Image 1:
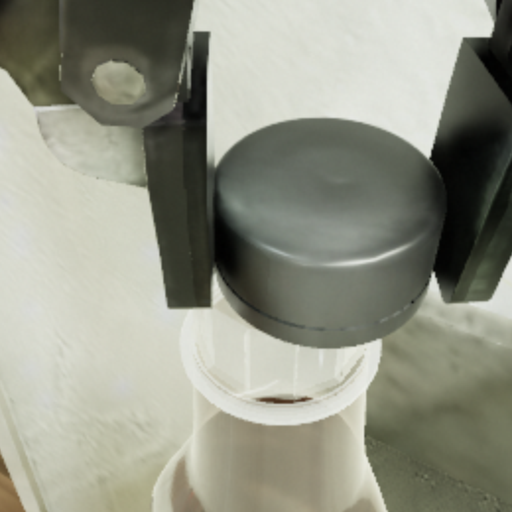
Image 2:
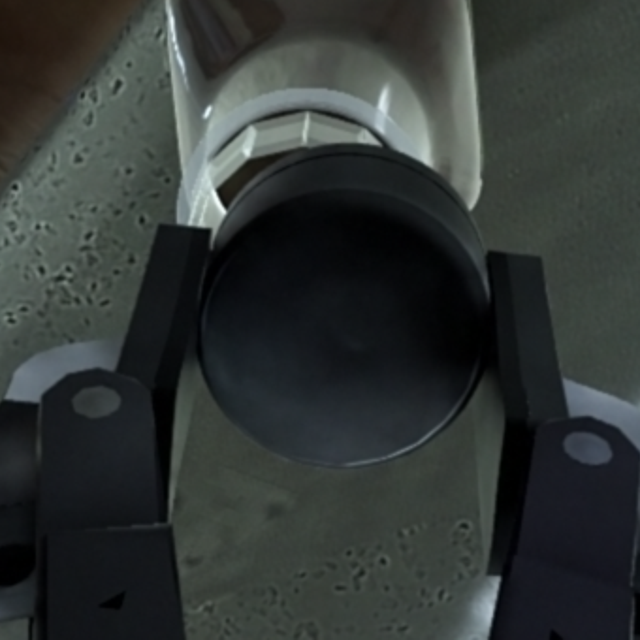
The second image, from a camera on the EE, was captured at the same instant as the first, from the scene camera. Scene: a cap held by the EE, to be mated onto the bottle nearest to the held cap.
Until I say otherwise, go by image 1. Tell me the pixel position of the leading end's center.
[321, 257]

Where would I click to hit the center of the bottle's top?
[283, 269]

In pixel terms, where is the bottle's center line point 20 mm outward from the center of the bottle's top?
[286, 174]

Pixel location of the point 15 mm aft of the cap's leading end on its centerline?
[329, 191]

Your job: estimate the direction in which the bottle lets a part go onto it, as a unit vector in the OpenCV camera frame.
[-0.03, 0.85, 0.52]

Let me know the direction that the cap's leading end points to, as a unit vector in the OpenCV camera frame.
[-0.04, 0.80, 0.59]

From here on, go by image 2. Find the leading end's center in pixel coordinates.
[347, 274]

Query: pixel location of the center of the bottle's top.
[300, 253]

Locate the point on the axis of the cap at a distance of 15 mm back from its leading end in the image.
[345, 326]

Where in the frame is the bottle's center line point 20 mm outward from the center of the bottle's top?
[293, 308]

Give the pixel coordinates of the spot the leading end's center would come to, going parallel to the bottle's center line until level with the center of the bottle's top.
[347, 266]

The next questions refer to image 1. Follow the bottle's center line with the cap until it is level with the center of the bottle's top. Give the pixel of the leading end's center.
[320, 271]

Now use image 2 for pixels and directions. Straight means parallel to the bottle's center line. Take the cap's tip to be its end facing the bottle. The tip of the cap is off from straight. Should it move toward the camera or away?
away

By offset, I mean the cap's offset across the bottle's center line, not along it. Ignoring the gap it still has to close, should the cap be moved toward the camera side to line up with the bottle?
Yes

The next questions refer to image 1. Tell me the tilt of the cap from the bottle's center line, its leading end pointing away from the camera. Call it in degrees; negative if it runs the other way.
5

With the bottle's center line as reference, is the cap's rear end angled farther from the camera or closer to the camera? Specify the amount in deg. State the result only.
Closer, 5°
